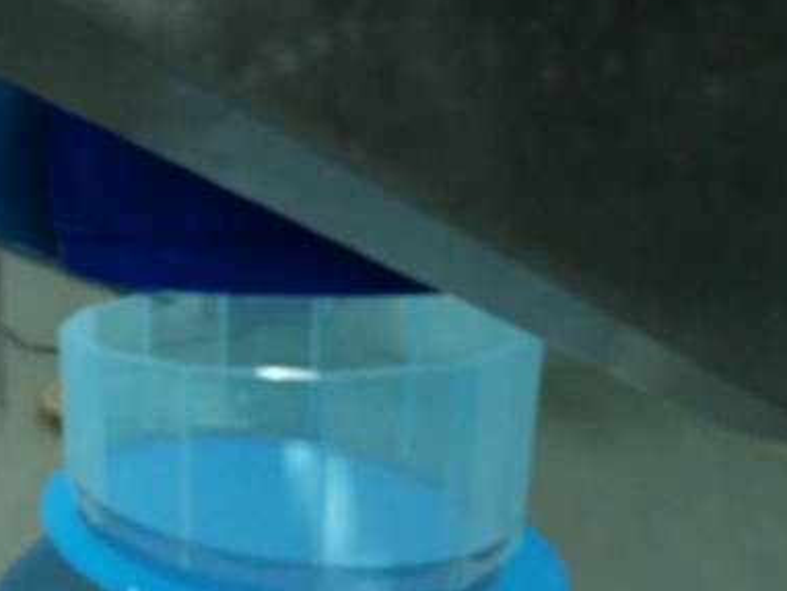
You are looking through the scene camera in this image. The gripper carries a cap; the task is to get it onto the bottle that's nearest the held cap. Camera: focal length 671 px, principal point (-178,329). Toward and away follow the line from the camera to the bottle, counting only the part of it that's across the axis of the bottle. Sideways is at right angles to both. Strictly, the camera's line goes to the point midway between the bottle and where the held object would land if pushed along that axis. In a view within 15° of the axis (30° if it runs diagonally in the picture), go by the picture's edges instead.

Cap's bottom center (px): (303,258)
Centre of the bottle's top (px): (262,320)
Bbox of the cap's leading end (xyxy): [59, 232, 674, 300]
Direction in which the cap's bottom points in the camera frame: [0.09, 0.98, 0.20]
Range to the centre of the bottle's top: 7.5 cm
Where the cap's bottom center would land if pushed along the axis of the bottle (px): (301,325)
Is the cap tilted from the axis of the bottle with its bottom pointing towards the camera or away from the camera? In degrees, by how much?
1° towards
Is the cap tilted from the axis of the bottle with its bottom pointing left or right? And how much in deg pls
1° left
